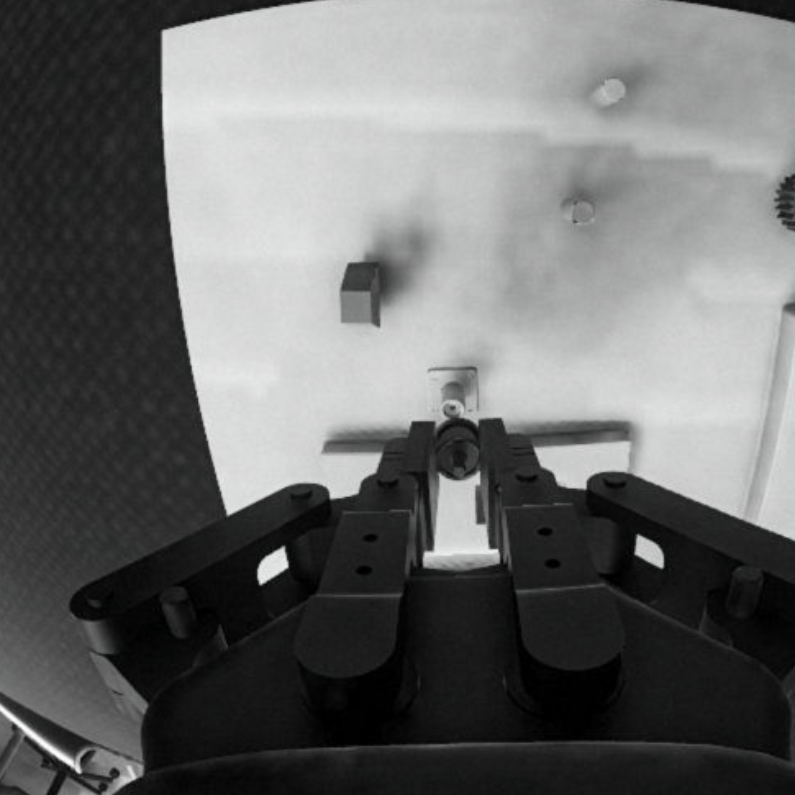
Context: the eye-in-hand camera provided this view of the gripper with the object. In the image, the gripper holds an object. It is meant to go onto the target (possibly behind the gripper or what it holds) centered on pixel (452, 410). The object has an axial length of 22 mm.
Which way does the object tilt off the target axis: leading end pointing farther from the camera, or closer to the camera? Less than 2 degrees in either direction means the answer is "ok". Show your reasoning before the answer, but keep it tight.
Leading end at x=457, y=439
20 mm back along its center line: x=458, y=468
If it were straight, that would be at x=458, y=473
The difference has a component of 4.6 px closer to the camera
At about 3.12 px/mm, that's 4.6 / 3.12 = 1.5 mm
Its back end leans asin(1.5 / 20) = 4° that way, so its leading end points farther from the camera
So: Farther
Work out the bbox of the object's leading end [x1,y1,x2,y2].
[433, 417, 481, 460]
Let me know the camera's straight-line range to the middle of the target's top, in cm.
18.0 cm
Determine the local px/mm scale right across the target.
3.0
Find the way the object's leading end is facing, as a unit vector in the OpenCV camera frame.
[-0.02, -0.22, 0.97]
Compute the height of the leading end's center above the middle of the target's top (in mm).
17.0 mm
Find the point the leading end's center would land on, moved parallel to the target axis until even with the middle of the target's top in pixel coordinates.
x=457, y=415
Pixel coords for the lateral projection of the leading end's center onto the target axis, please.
x=452, y=433
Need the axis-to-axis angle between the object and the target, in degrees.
4 degrees
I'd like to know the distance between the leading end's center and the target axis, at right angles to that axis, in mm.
2.4 mm
